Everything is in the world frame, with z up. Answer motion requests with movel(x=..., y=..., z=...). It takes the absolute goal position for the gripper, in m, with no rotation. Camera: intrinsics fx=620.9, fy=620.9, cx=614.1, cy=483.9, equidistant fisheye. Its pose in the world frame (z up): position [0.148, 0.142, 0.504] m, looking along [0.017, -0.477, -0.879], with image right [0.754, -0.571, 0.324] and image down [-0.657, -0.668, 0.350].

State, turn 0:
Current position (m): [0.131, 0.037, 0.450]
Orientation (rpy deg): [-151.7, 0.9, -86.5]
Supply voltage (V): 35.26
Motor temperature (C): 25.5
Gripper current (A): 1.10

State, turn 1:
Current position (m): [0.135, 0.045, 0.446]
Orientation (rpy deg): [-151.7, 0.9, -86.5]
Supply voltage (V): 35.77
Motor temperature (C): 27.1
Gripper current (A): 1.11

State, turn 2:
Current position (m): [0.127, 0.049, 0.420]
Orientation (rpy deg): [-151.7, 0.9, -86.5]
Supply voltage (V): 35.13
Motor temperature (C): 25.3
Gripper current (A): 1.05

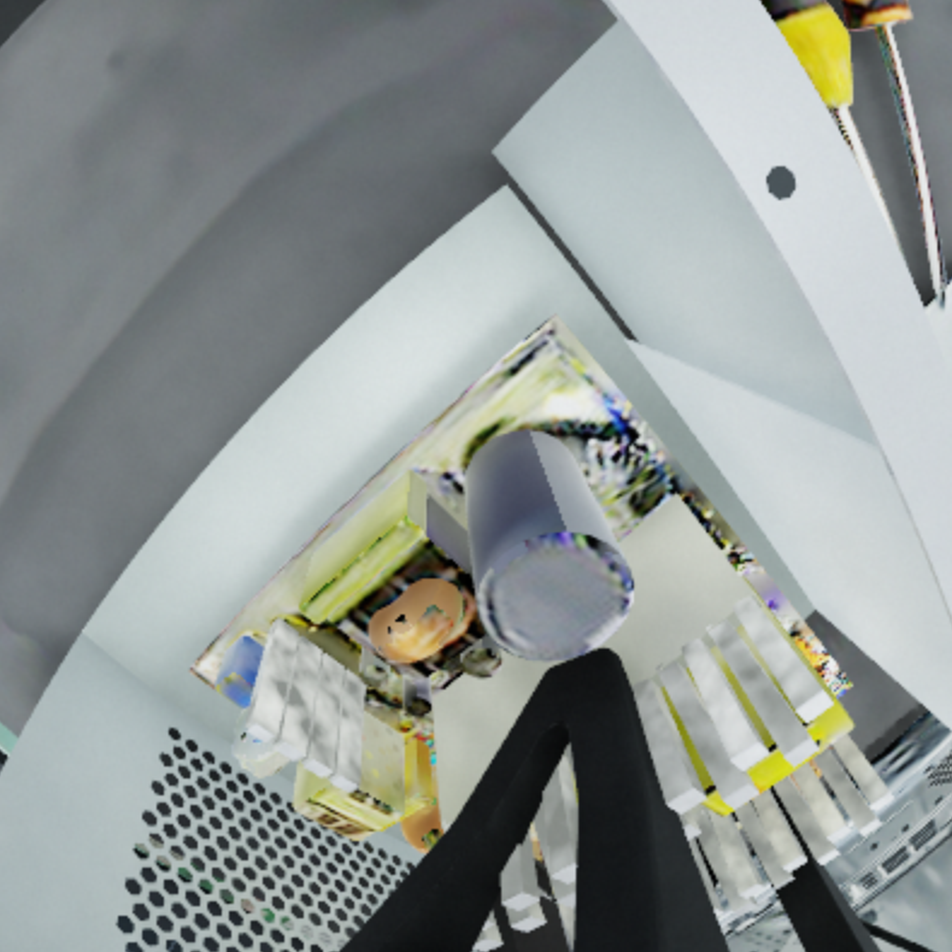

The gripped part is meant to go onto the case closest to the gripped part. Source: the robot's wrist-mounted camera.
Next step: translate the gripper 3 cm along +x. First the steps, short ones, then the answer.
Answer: Now at [0.127, 0.049, 0.420]
Move by [0.030, 0.000, 0.000]
x: 0.127 + 0.030 = 0.157
y: 0.049 + 0.000 = 0.049
z: 0.420 + 0.000 = 0.420
Answer: movel(x=0.157, y=0.049, z=0.420)

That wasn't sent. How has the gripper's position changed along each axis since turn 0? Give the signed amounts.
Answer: [-0.004, 0.012, -0.030]

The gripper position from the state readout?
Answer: [0.127, 0.049, 0.420]

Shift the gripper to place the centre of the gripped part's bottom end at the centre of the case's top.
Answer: movel(x=0.121, y=0.071, z=0.410)
